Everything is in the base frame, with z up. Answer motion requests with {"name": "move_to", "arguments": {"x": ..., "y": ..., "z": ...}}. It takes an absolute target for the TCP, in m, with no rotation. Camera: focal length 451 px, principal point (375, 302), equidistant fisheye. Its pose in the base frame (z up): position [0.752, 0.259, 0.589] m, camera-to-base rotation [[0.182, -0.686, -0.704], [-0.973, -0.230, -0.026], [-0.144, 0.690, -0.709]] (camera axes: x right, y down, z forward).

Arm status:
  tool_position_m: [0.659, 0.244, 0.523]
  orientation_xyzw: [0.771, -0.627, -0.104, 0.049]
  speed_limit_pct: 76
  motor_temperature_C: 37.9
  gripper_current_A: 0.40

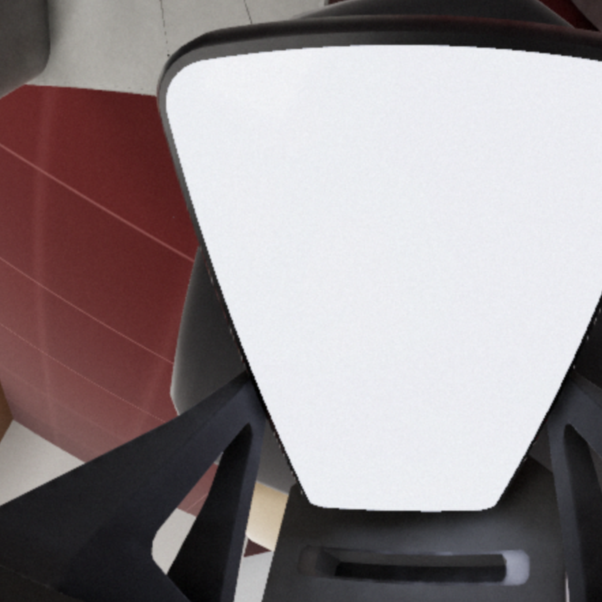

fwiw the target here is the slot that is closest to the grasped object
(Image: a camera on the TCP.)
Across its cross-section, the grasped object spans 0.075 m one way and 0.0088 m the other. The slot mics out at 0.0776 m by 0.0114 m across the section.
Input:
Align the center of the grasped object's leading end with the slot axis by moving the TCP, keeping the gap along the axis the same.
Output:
{"name": "move_to", "arguments": {"x": 0.660, "y": 0.243, "z": 0.548}}
